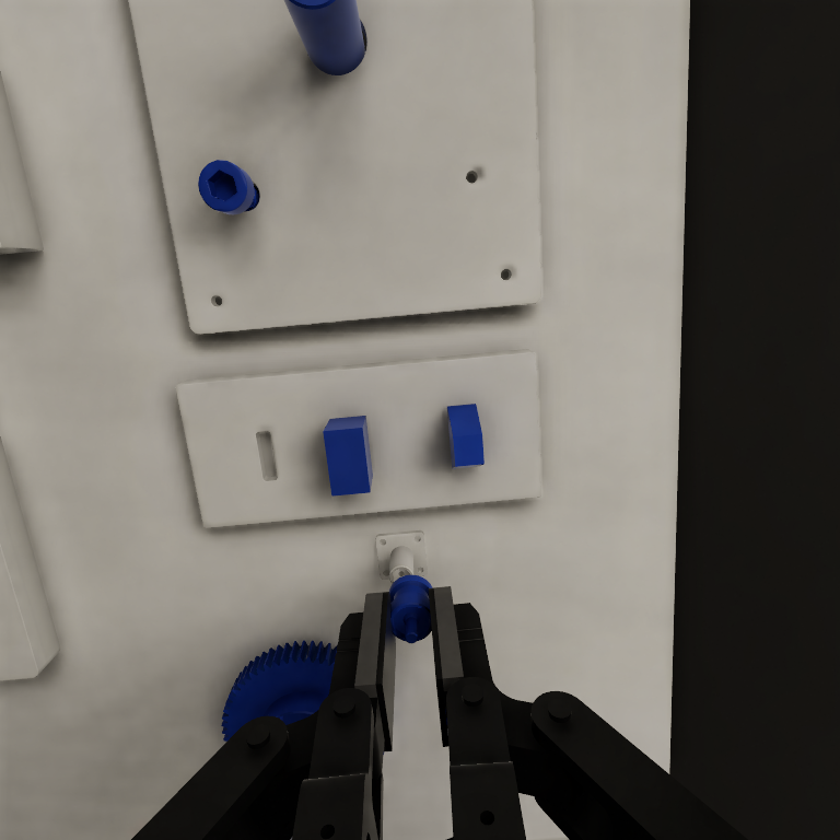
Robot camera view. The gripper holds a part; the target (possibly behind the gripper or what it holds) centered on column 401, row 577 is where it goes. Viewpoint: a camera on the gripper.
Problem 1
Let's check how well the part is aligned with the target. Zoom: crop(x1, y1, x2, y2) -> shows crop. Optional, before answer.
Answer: crop(370, 550, 480, 660)
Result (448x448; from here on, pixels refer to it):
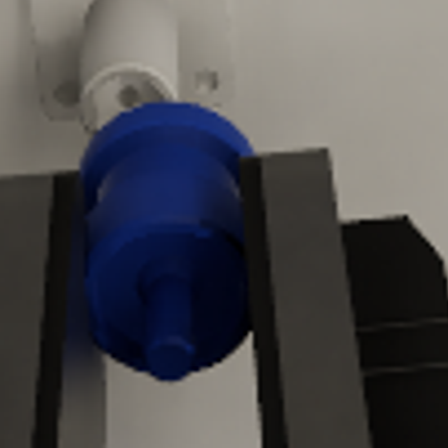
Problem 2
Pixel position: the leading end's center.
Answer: x=168, y=180
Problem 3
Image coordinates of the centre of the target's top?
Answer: x=129, y=111
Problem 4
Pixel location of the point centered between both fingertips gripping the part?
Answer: x=171, y=330
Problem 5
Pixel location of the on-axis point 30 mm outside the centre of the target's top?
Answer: x=126, y=332
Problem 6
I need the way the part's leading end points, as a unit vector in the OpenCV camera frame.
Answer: [-0.02, -0.26, 0.97]
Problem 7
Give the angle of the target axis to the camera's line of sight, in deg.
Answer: 30
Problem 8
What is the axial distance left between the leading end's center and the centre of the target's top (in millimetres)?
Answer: 10.9
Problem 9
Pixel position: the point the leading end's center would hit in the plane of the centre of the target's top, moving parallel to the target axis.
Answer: x=167, y=109
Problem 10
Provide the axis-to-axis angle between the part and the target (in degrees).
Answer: 1
